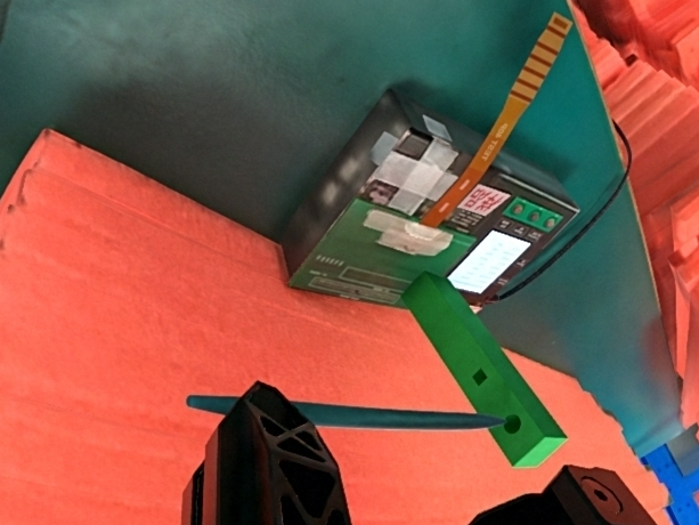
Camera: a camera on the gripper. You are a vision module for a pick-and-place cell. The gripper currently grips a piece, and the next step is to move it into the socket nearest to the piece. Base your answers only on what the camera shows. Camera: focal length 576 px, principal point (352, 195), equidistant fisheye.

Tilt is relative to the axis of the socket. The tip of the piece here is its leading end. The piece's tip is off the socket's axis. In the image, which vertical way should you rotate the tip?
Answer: Down
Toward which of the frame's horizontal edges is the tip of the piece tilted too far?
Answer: Toward the top edge
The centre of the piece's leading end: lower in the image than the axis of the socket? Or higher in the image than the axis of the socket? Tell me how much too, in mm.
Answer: higher, 0.8 mm
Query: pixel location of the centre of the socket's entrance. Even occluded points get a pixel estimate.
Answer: (512, 423)
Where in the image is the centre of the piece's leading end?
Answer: (505, 421)
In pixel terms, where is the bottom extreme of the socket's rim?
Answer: (510, 433)
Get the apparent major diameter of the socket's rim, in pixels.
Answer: 20 px
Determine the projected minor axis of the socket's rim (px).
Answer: 17 px
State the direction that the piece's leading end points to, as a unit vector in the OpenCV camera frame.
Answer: [0.74, 0.30, 0.61]
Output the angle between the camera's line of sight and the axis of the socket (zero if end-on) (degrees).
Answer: 32 degrees
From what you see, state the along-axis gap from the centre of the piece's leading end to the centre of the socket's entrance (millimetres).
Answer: 5.0 mm
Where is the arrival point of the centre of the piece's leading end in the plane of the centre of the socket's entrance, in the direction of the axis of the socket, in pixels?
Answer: (511, 422)
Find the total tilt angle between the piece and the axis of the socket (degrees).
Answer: 3 degrees
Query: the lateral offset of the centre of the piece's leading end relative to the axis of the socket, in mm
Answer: 0.8 mm
